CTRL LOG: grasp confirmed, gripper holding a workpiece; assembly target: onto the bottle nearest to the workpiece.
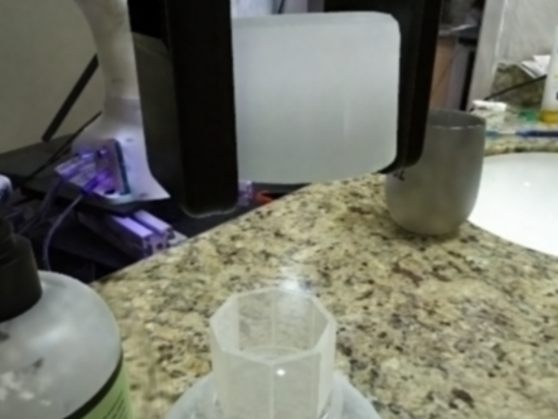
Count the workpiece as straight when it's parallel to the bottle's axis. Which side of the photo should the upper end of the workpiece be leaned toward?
The right.
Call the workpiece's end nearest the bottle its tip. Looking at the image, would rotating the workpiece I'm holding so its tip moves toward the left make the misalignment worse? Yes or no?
No
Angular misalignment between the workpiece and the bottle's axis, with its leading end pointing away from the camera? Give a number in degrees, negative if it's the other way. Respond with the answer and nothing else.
-4
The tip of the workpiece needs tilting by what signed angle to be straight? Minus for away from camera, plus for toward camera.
-4°
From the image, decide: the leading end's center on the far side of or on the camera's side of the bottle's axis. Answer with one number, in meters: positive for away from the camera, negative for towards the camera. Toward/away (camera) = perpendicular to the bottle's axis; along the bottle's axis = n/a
-0.0027
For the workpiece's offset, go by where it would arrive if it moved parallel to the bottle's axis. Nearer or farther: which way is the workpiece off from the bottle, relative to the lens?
Nearer
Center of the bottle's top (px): (273, 320)
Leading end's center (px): (296, 155)
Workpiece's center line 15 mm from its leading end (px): (294, 50)
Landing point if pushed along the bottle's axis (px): (292, 330)
